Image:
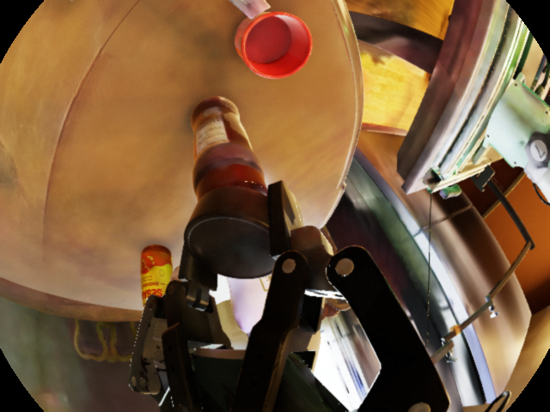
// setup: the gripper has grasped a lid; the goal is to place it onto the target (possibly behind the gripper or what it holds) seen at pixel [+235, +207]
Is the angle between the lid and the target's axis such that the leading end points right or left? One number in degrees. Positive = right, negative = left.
20
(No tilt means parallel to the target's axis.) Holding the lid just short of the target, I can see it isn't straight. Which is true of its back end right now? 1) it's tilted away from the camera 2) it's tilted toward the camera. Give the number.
2
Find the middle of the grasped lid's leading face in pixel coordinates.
(240, 224)
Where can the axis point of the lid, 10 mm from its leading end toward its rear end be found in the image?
(237, 238)
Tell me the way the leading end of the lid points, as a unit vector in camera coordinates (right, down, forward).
[0.05, -0.64, 0.77]
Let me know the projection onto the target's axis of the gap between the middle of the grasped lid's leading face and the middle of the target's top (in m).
0.0120
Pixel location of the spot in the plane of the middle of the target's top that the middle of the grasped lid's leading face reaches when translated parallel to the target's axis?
(235, 206)
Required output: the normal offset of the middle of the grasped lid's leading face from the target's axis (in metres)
0.0005
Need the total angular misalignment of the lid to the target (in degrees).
25
